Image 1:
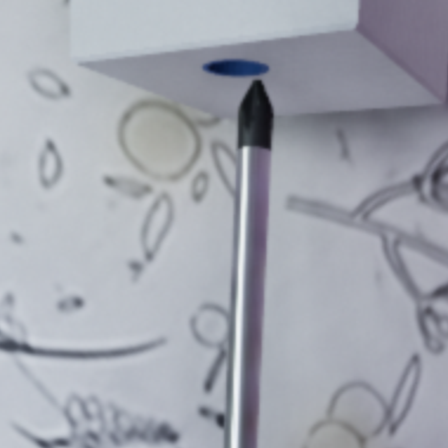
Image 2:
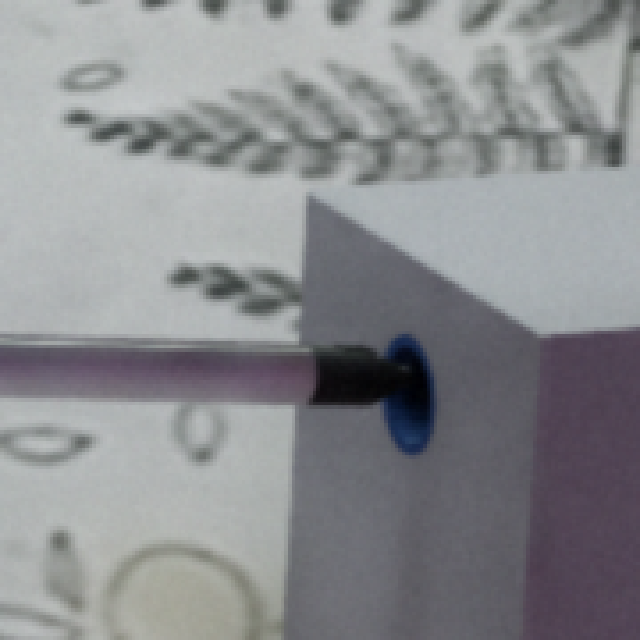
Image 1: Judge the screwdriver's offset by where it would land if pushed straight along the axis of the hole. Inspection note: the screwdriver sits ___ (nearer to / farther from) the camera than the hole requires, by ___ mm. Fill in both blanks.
Nearer to, 4.2 mm
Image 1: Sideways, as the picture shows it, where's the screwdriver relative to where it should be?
Too far right
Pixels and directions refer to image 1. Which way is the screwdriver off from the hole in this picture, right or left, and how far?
Right, 2.5 mm
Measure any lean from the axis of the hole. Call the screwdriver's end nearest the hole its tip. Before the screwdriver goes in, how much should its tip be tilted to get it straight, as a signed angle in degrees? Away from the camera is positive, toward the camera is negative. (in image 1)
-7°
